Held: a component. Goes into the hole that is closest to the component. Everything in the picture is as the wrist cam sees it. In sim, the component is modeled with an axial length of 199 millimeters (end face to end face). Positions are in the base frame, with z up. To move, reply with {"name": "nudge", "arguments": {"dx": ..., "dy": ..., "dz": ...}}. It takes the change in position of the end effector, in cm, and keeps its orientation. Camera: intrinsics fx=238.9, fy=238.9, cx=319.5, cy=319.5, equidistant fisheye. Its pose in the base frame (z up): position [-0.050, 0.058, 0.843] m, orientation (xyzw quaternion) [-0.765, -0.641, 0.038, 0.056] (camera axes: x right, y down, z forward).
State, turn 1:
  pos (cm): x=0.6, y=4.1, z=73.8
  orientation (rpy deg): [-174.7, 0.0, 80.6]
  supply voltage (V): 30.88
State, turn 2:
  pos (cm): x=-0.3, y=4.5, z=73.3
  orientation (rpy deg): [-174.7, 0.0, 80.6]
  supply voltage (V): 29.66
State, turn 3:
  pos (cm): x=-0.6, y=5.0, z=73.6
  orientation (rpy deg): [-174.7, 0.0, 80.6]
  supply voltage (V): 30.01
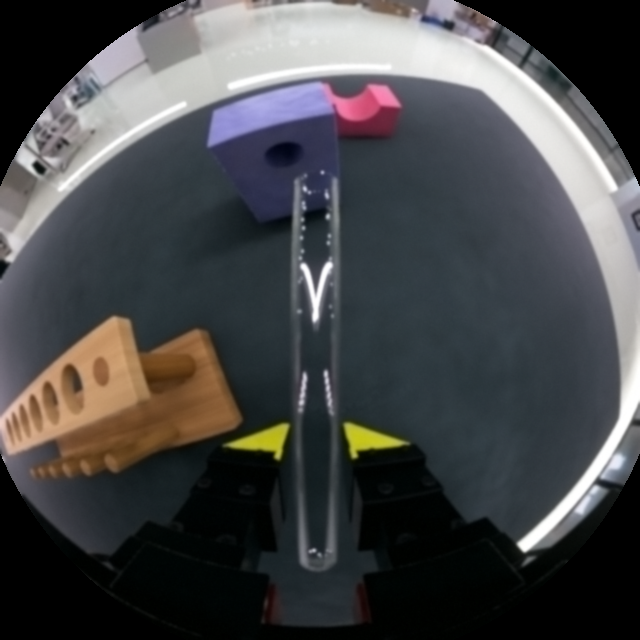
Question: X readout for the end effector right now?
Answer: -0.6 cm

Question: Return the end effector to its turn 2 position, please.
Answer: {"name": "nudge", "arguments": {"dx": 0.3, "dy": -0.5, "dz": -0.3}}
